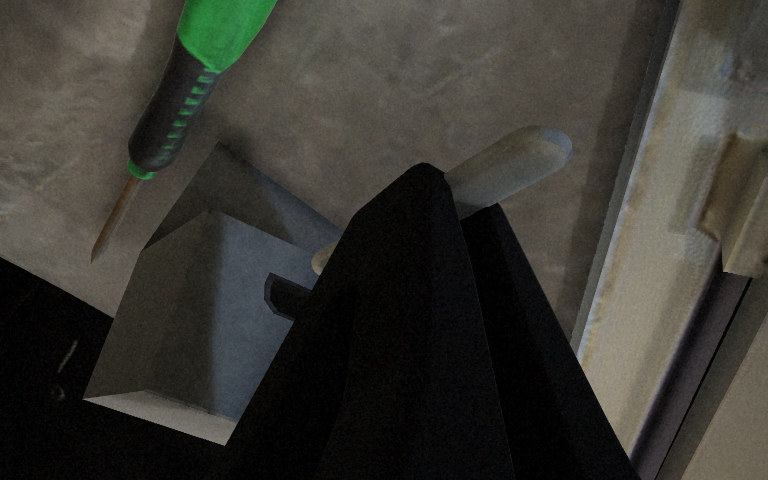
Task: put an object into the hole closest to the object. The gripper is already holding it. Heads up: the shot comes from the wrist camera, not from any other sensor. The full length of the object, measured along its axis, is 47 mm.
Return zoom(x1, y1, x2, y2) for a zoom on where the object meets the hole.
zoom(220, 220, 350, 350)
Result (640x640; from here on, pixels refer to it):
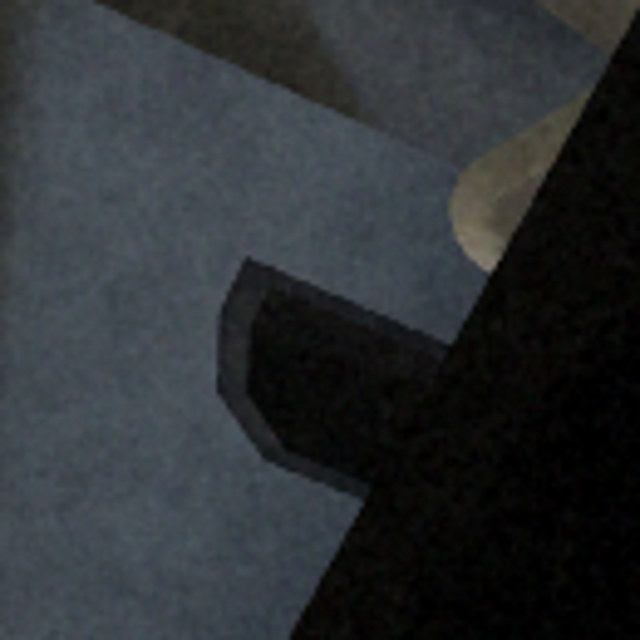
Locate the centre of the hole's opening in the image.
(372,407)
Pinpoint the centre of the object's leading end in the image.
(505,269)
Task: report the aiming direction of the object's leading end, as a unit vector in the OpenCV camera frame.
[-0.53, 0.30, 0.79]
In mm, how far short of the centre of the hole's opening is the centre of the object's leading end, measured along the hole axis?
10.6 mm
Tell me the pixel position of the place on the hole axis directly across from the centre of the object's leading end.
(533,359)
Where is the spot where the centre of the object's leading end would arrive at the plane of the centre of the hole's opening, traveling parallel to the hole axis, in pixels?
(345,323)
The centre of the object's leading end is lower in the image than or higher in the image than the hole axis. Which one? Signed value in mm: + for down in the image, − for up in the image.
-2.7
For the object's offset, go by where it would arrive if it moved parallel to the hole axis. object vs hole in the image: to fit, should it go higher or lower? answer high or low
low
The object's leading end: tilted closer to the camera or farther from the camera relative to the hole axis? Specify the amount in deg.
4 degrees closer
